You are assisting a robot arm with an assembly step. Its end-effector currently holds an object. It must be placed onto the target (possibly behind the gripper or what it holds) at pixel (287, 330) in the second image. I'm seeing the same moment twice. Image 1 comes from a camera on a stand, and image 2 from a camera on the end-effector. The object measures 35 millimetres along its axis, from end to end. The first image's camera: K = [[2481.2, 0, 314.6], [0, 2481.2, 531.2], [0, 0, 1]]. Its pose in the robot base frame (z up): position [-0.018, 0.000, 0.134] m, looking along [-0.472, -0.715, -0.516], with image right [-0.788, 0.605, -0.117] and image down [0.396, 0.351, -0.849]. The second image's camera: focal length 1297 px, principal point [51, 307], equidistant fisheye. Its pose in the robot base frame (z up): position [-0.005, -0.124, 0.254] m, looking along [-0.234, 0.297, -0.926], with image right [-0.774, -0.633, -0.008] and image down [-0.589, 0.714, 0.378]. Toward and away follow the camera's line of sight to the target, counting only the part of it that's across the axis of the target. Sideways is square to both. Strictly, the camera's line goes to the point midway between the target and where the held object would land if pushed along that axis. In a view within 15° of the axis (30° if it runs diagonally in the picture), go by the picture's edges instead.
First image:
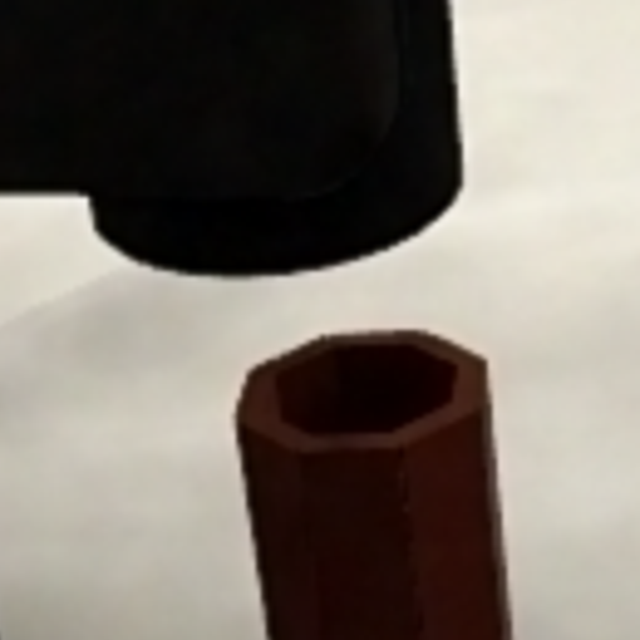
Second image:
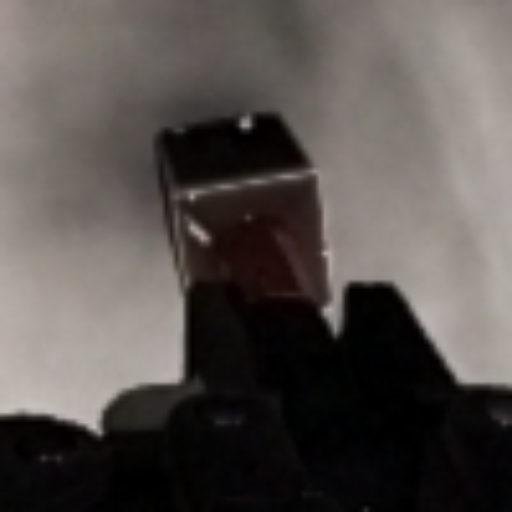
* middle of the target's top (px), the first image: [362, 387]
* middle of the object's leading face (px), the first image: [277, 197]
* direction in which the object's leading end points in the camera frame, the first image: [0.10, 0.85, 0.52]
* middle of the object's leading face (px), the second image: [276, 350]
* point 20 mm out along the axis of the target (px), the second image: [310, 388]
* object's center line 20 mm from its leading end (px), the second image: [299, 417]
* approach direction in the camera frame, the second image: [0.01, -0.38, 0.93]
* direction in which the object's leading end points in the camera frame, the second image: [0.01, -0.39, 0.92]
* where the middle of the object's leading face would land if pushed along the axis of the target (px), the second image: [264, 318]
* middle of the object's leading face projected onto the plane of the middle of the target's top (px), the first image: [308, 422]
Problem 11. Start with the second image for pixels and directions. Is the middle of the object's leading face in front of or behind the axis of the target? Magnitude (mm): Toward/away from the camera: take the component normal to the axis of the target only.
3.1 mm in front
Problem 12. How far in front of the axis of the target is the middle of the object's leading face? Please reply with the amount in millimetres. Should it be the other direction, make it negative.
+3.1
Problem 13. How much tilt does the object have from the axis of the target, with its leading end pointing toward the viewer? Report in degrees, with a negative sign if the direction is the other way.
+1
